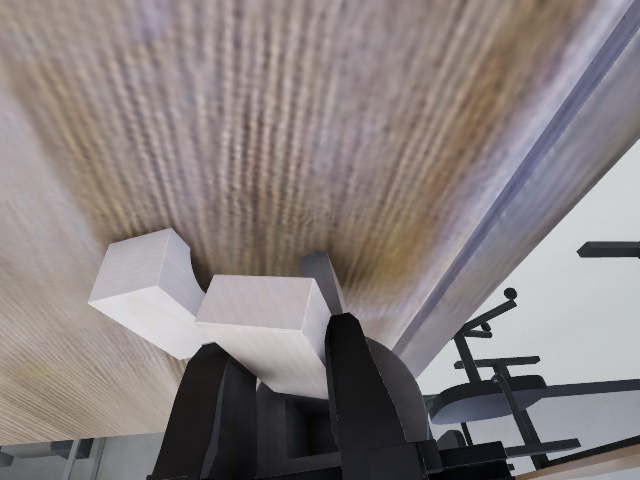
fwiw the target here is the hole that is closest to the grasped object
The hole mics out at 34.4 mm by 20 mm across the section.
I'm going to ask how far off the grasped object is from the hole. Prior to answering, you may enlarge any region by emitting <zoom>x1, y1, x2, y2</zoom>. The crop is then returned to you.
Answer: <zoom>220, 200, 500, 480</zoom>
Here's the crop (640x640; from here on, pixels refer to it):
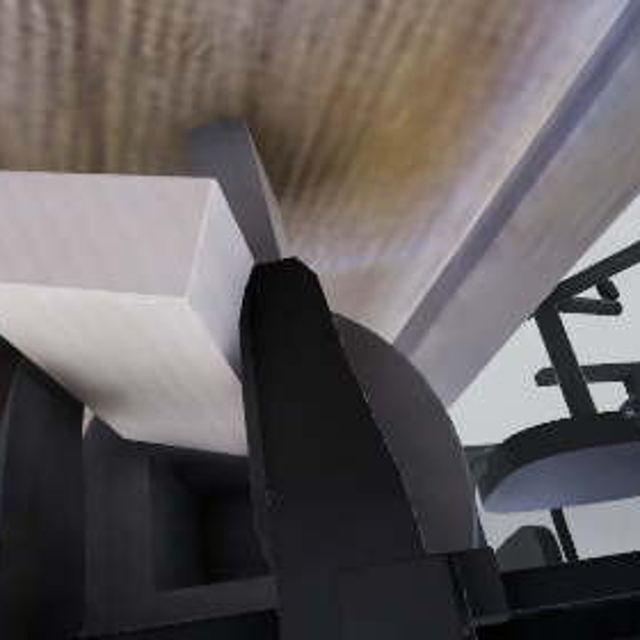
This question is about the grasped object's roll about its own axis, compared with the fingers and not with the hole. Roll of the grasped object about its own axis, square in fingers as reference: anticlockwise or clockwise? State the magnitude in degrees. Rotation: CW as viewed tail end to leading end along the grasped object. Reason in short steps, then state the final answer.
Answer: Across its leading end, its midline runs from [206, 451] to [223, 360]
Square in the fingers, that would run from [218, 451] to [211, 360]
So it's rolled about 17° clockwise
Final answer: Clockwise, 17°
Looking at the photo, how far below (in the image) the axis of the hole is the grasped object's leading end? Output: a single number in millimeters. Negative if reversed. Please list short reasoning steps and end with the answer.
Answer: Leading end at [214, 404], hole at [257, 500]
Gap along the axis ≈ 2.0 mm
Pushed straight in, it lands at [217, 408]
Its miss has a component of 95.1 px toward the top of the picture
Scale that way ≈ 6.64 px/mm
Offset = 95.1 / 6.64 = 14.3 mm
Final answer: -14.3
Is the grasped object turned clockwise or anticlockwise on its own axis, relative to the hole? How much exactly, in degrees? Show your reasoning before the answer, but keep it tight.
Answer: Across its leading end, its midline runs from [206, 451] to [223, 360]
Matched to the hole, that would run from [219, 451] to [211, 360]
So it's rolled about 17° clockwise
Final answer: Clockwise, 17°
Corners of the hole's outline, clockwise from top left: [148, 451], [354, 414], [382, 556], [153, 593]
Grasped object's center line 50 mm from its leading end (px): [109, 270]
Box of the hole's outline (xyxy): [148, 414, 382, 593]
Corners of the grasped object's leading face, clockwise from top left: [144, 351], [307, 369], [295, 464], [122, 439]
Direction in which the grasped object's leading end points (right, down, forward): [0.24, 0.61, 0.76]
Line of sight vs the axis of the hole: 16°
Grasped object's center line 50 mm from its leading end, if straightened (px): [107, 272]
